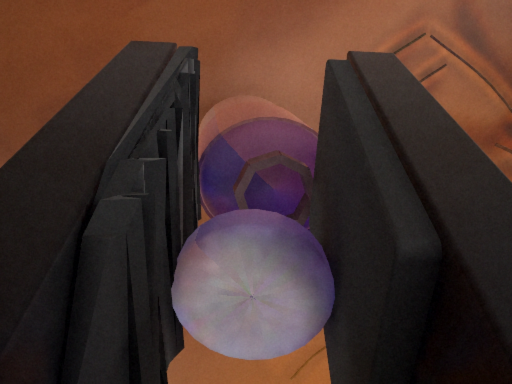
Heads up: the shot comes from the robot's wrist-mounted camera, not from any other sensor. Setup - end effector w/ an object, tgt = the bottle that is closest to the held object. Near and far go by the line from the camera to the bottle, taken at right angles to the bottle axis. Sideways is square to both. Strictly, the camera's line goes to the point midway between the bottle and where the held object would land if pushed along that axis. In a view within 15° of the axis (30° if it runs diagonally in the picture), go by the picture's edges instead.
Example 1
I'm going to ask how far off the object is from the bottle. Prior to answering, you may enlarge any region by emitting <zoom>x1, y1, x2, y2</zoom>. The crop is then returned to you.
<zoom>120, 134, 370, 384</zoom>
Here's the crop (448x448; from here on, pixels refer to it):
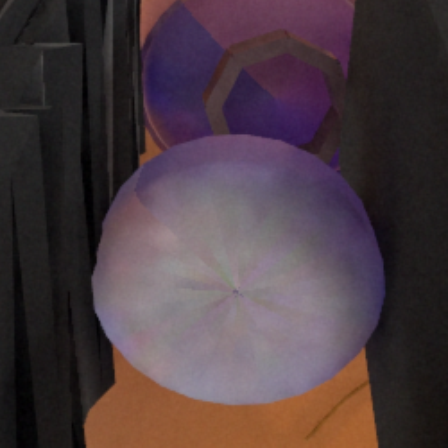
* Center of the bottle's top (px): (281, 111)
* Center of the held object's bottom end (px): (238, 245)
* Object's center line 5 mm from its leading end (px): (238, 275)
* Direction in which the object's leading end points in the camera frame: [0.00, -0.23, 0.97]
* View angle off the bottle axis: 18°
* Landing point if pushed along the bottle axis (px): (211, 141)
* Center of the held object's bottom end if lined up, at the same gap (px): (332, 205)
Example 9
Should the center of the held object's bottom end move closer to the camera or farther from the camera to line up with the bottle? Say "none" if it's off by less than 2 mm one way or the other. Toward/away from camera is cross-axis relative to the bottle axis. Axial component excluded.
none
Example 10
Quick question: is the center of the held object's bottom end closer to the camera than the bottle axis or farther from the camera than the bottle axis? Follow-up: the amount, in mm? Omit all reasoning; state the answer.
0 mm
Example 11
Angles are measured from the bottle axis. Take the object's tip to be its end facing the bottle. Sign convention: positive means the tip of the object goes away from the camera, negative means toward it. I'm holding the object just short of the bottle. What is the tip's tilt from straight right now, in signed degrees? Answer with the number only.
4
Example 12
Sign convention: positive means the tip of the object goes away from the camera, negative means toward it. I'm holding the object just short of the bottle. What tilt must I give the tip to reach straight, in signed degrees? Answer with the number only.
-4
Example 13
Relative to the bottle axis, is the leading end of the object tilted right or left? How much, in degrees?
Right, 5°
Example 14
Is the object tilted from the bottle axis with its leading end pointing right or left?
Right
